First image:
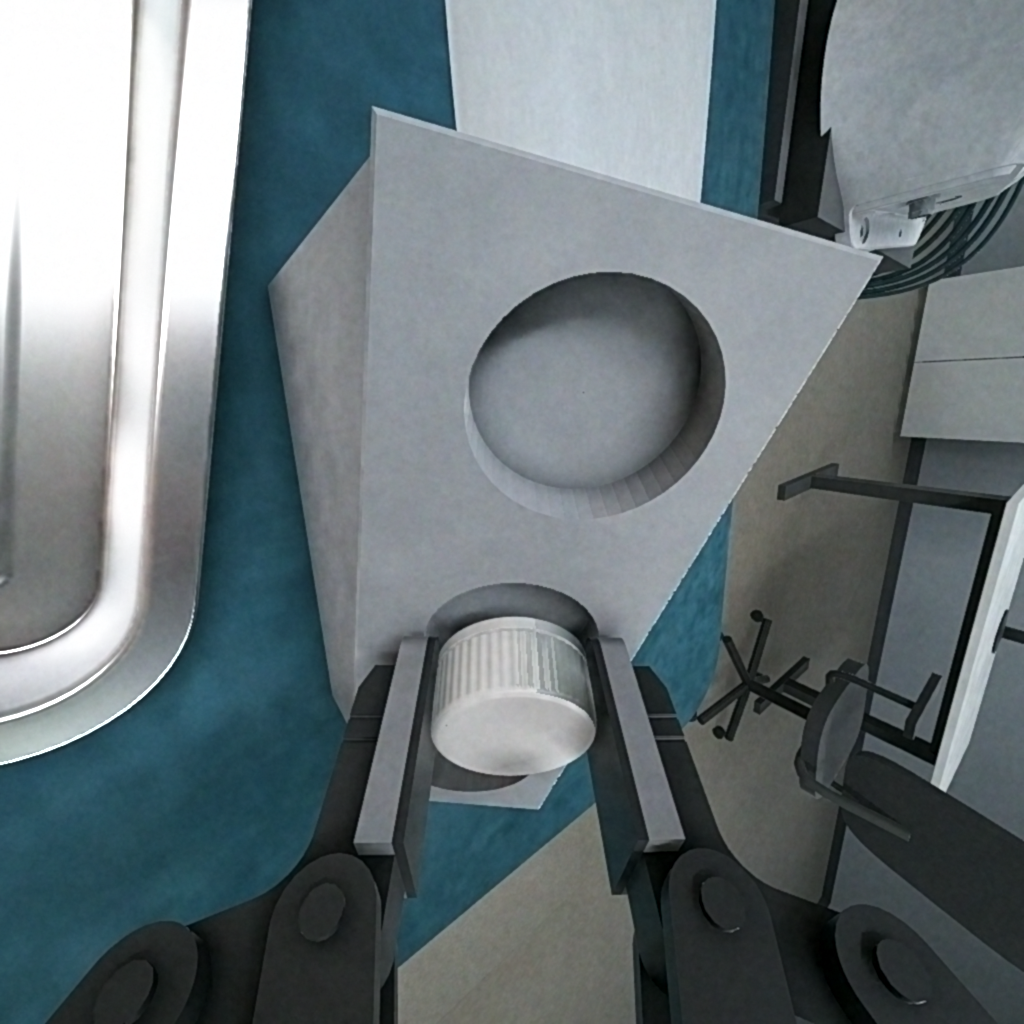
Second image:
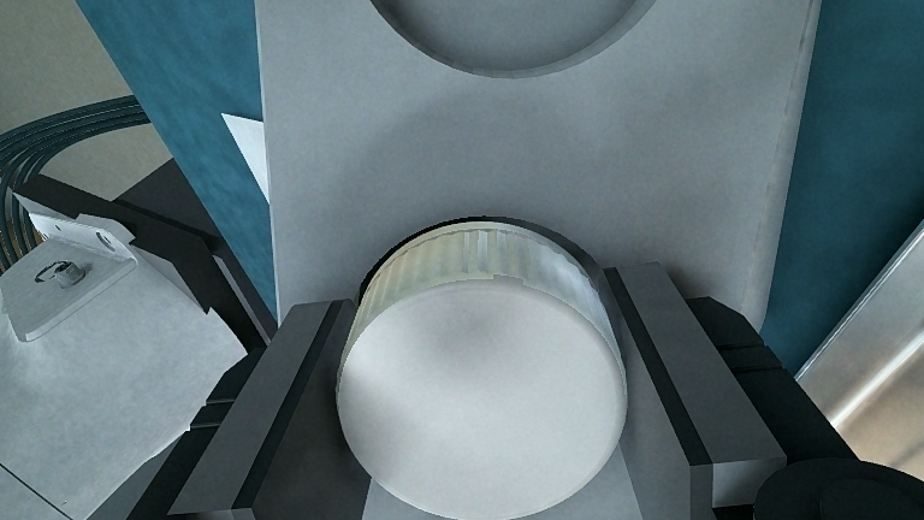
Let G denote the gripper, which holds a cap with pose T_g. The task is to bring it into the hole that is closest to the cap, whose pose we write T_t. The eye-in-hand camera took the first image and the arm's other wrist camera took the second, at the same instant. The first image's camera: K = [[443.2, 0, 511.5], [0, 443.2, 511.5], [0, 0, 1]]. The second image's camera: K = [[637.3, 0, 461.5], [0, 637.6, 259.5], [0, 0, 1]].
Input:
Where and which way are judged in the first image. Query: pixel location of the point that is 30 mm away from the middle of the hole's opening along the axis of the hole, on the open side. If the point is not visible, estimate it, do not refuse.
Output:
(513,795)
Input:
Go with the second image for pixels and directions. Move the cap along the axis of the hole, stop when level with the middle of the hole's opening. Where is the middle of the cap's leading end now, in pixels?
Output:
(481,328)
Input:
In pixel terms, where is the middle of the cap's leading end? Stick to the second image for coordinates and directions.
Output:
(481,338)
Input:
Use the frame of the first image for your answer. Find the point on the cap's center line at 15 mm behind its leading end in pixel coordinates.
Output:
(513,733)
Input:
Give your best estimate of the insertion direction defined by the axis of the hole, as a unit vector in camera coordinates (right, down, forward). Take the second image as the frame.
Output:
[0.02, -0.37, 0.93]
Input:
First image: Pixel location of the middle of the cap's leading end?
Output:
(512,665)
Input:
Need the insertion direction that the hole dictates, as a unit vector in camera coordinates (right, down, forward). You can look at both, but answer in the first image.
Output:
[-0.01, -0.59, 0.81]
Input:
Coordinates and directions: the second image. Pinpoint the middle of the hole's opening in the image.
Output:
(485,349)
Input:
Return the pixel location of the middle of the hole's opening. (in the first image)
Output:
(511,645)
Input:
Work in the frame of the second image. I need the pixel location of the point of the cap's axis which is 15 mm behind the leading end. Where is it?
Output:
(480,405)
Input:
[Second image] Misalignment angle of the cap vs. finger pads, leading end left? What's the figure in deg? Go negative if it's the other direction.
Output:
0
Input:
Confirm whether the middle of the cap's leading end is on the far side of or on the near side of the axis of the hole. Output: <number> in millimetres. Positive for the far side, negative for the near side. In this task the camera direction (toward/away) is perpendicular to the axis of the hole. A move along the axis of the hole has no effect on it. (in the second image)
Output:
-3.3
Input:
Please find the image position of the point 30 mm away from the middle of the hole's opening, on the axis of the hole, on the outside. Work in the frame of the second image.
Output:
(490,511)
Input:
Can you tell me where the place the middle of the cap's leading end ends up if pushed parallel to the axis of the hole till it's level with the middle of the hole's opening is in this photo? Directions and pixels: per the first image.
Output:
(511,654)
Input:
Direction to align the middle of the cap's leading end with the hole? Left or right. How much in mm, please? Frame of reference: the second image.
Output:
right, 0.6 mm
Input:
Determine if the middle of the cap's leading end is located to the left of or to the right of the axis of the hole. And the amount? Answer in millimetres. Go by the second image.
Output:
left, 0.6 mm
